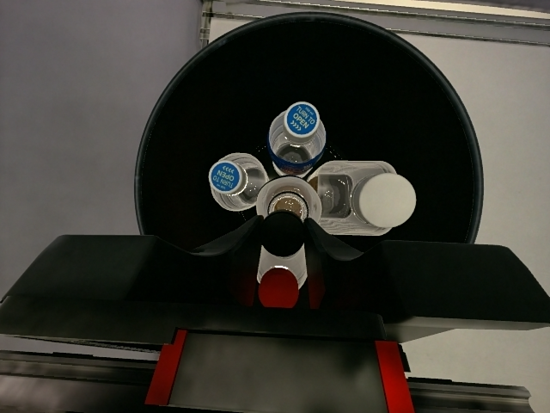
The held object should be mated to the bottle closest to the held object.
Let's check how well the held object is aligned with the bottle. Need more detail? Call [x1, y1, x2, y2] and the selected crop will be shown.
[240, 170, 350, 280]
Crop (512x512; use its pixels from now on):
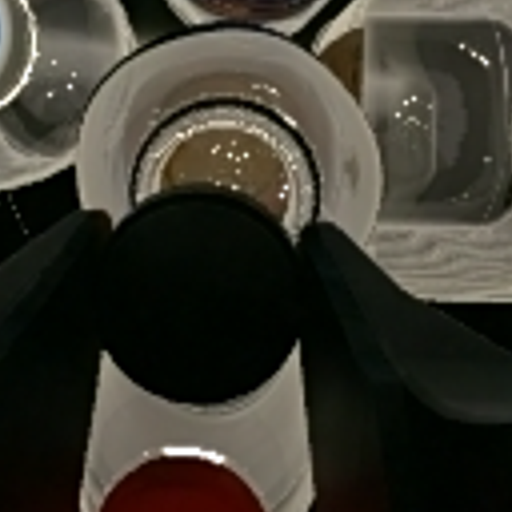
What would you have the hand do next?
Shift the held object 3.3 mm to the right and 12.1 mm toward the top of the picture. Then guide it straight on.
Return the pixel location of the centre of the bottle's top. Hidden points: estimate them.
[223, 201]
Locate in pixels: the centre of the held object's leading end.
[200, 284]
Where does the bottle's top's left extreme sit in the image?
[139, 200]
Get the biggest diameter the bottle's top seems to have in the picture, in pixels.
168 px
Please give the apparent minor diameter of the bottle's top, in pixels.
164 px
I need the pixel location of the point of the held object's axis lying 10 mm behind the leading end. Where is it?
[197, 299]
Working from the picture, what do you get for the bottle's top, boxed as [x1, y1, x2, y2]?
[139, 116, 307, 284]
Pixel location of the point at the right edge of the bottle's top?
[307, 201]
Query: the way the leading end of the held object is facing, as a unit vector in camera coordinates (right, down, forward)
[0.07, -0.09, 0.99]
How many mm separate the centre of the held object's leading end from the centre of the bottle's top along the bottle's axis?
Can't tell exactly when looking along the axis: probably 0 to 13 mm. A side view would help.
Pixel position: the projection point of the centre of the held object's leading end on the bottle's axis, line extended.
[222, 202]
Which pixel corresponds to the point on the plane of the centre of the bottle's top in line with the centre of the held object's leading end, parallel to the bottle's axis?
[200, 282]
